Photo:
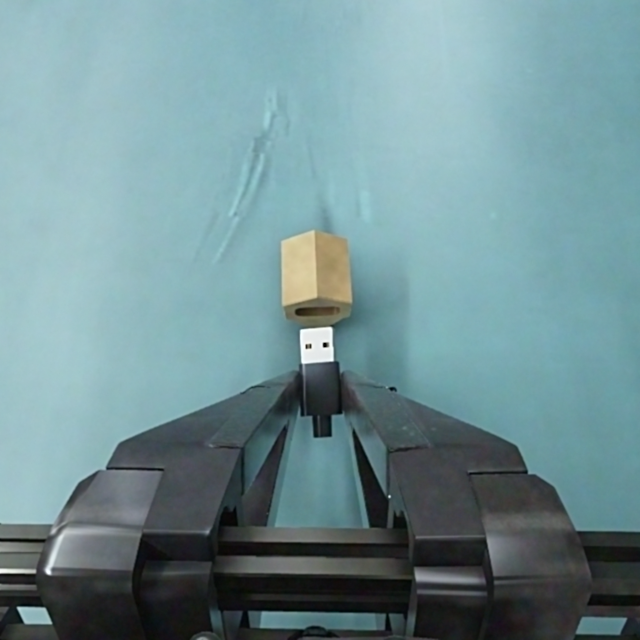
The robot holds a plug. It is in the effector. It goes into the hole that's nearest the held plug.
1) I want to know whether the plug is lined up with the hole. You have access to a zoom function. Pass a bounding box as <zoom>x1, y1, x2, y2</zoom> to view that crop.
<zoom>230, 230, 440, 440</zoom>
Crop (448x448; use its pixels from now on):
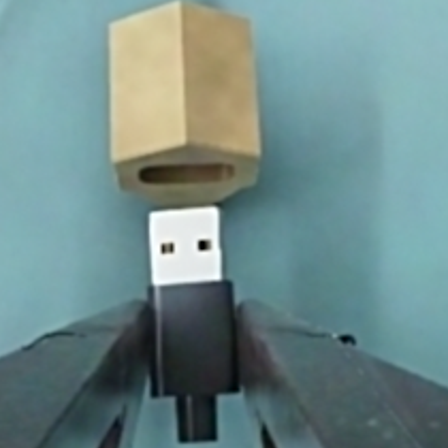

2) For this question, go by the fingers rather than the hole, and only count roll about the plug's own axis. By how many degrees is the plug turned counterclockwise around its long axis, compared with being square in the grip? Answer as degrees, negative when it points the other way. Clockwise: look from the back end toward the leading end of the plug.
9.2

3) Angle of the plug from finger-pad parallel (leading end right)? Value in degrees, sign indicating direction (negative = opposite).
-3.3

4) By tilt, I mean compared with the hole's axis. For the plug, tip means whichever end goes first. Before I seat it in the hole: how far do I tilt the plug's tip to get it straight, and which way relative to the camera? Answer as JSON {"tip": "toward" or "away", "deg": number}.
{"tip": "away", "deg": 5.4}

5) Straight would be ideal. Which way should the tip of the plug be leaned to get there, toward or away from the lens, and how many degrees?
Away from the lens, 5.4°

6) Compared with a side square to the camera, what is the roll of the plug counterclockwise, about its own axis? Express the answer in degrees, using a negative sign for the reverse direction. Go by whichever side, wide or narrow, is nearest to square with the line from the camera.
10.3

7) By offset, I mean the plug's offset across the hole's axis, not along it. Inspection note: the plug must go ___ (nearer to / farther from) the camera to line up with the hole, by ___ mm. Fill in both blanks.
Farther from, 8 mm

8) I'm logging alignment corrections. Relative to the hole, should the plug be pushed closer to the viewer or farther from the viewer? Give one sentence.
It should be pushed farther from the viewer.
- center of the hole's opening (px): (186, 174)
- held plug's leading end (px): (186, 213)
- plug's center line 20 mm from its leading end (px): (192, 334)
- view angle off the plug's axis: 77.4°
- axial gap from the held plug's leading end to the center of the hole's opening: 10 mm
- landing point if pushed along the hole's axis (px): (184, 157)
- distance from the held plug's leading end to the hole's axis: 8 mm
